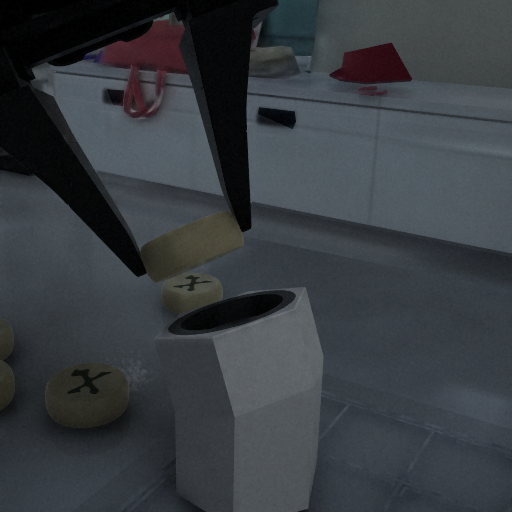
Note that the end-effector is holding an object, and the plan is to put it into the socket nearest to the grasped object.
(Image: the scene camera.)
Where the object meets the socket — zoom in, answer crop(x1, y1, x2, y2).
crop(100, 150, 360, 410)
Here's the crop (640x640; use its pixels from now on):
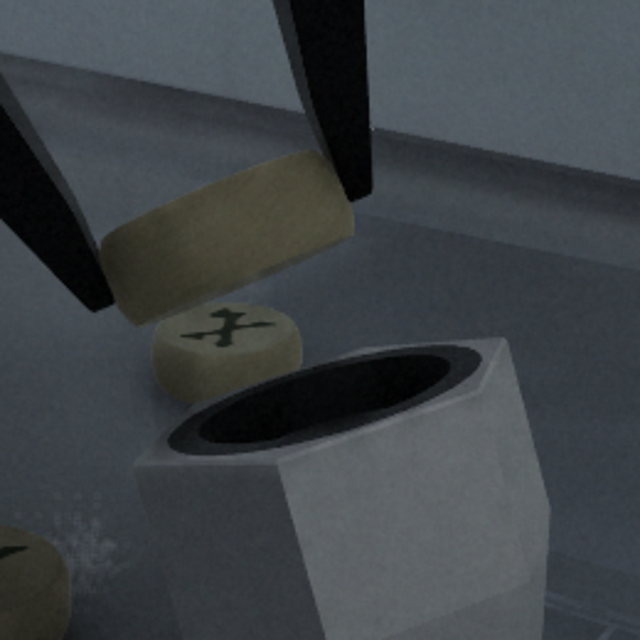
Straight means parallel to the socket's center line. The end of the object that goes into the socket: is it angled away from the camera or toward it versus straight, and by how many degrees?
Toward the camera, 10°
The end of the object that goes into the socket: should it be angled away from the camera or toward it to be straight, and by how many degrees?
Away from the camera, 10°
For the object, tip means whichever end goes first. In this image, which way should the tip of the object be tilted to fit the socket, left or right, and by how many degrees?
Left, 8 degrees
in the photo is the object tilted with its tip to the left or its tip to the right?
right
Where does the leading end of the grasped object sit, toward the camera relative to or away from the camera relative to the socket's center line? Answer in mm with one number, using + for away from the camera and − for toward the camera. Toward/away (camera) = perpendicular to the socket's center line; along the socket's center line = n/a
-2.1
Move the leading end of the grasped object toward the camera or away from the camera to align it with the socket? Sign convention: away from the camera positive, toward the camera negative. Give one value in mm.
2.1
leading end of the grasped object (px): [245, 281]
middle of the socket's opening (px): [324, 397]
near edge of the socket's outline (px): [334, 426]
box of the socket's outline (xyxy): [198, 354, 450, 443]
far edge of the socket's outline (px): [316, 372]
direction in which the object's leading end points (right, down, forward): [0.40, 0.92, -0.02]
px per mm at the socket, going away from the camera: 1.5
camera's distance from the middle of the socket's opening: 25.9 cm
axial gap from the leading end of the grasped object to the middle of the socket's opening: 19.8 mm
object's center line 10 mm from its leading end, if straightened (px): [227, 214]
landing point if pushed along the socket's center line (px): [282, 412]
